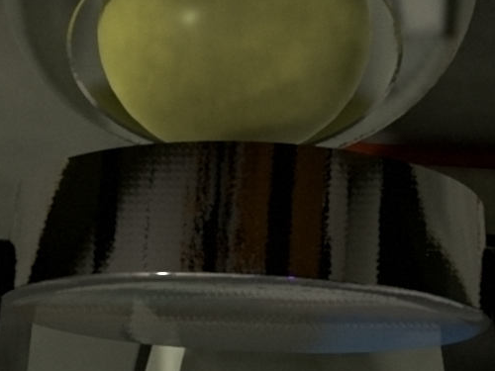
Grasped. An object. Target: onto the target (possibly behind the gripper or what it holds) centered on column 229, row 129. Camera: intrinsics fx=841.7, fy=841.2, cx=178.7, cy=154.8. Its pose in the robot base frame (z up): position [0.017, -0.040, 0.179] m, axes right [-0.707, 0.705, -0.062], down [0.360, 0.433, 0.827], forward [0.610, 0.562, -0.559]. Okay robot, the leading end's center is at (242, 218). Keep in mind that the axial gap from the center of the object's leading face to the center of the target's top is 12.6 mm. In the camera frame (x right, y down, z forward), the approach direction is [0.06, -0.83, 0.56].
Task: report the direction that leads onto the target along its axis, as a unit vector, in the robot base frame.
[0.00, 0.00, -1.00]
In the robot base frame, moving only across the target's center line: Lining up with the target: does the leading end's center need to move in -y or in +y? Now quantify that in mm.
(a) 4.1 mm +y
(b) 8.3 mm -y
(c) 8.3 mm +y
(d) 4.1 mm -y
d
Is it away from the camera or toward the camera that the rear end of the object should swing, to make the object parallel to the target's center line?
Toward
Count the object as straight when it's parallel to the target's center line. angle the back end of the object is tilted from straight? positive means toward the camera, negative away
-15°
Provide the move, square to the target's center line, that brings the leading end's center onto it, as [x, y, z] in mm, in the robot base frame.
[-0.8, -4.1, 0.0]
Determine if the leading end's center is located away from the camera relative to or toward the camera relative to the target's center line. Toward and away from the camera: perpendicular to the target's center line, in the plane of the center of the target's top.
Away
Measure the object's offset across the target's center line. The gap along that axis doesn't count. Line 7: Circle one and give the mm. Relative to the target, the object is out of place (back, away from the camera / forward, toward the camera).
Back, away from the camera, 3.6 mm
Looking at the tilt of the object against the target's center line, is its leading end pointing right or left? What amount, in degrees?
0°
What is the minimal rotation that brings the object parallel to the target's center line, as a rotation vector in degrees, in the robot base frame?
[11, -10, 0]
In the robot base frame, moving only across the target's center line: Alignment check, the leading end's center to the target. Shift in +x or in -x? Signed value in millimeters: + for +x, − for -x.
-0.8
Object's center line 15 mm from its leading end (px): (239, 327)
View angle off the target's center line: 54°
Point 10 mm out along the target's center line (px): (227, 188)
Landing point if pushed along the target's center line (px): (244, 144)
